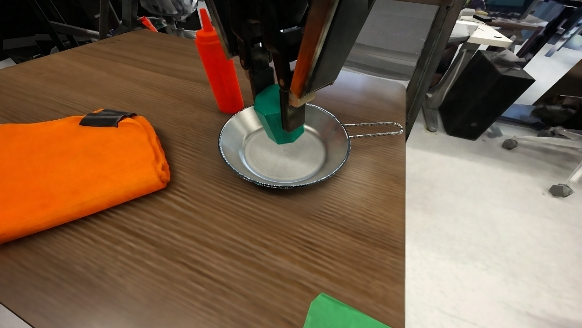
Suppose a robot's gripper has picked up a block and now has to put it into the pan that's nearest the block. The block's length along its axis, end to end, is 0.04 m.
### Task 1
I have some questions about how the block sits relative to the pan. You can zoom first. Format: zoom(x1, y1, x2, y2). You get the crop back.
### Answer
zoom(120, 60, 360, 300)
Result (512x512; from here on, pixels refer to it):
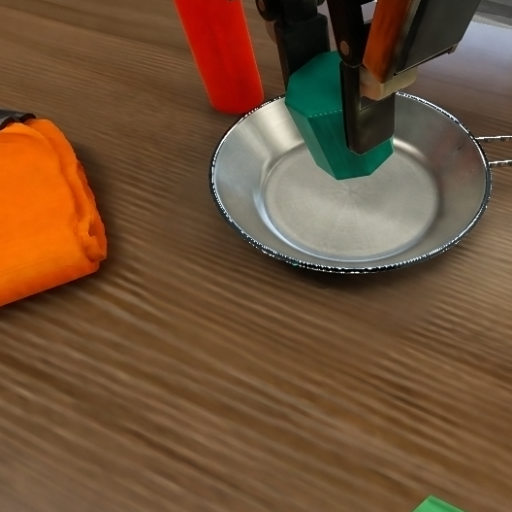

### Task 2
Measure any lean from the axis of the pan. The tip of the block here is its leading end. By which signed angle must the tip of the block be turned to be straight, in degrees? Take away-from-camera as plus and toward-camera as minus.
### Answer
-9°

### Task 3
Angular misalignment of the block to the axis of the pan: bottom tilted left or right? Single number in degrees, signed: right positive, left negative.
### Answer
+16

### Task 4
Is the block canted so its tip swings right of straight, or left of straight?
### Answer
Right

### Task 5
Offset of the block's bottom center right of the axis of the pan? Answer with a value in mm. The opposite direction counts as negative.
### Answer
+1.2

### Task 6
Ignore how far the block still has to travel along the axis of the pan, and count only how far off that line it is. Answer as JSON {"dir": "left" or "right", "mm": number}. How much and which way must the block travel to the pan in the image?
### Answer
{"dir": "left", "mm": 1.2}

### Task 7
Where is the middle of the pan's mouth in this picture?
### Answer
[352, 158]

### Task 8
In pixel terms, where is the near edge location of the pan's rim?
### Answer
[347, 267]

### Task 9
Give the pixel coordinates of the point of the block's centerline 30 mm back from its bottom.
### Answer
[336, 99]

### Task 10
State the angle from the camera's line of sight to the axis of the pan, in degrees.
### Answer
50°

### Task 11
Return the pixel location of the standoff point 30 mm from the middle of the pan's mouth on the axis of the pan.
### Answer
[353, 105]

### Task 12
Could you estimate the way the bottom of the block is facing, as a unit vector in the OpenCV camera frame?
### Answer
[0.24, 0.52, 0.82]

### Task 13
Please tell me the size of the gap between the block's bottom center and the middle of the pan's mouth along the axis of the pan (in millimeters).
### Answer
8.9 mm

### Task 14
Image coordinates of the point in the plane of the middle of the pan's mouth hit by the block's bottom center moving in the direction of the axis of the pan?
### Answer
[354, 161]
